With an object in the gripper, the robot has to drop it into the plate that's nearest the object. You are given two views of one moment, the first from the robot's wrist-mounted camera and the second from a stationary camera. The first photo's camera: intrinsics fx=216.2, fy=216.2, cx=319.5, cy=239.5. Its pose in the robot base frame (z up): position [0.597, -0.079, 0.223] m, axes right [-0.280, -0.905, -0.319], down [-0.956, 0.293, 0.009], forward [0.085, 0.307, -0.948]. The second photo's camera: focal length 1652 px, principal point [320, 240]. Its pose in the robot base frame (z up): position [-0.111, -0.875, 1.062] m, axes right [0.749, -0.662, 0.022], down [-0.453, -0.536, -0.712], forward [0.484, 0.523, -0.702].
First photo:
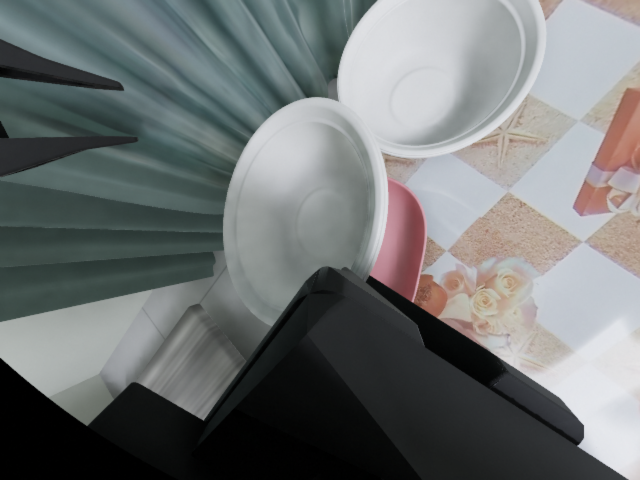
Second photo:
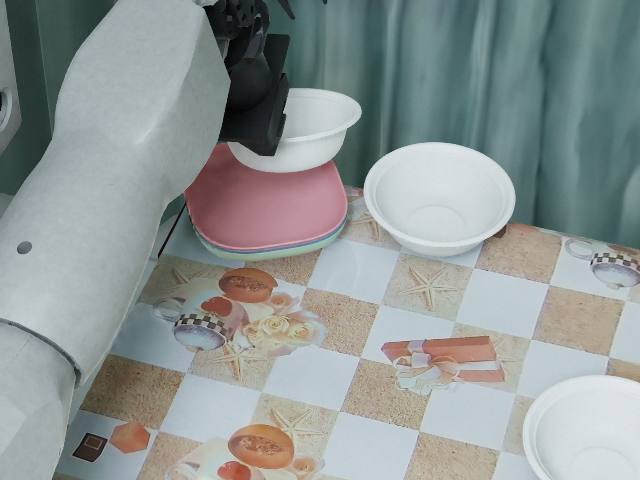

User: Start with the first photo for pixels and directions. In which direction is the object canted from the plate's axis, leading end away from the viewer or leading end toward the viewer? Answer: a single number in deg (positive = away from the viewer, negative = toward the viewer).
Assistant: -21
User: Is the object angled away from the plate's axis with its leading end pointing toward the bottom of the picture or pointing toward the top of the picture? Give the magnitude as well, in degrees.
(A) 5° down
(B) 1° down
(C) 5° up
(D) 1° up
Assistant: A
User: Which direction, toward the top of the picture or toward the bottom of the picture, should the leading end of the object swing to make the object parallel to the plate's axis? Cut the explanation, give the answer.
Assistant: up
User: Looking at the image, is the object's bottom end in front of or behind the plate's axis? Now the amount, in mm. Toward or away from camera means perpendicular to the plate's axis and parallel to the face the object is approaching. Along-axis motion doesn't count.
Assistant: 1.5 mm behind
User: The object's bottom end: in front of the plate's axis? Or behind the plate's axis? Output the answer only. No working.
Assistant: behind
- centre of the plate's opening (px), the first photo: [334, 251]
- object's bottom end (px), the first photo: [322, 223]
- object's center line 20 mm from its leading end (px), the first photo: [304, 219]
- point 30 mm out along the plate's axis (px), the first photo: [323, 254]
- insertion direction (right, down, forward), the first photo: [0.32, -0.01, 0.95]
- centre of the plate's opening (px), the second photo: [264, 189]
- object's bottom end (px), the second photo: [287, 158]
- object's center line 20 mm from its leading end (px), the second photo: [285, 137]
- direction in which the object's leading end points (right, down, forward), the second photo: [0.05, 0.92, 0.40]
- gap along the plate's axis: 28.8 mm
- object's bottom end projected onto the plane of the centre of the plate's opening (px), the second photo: [286, 181]
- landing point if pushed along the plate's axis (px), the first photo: [332, 225]
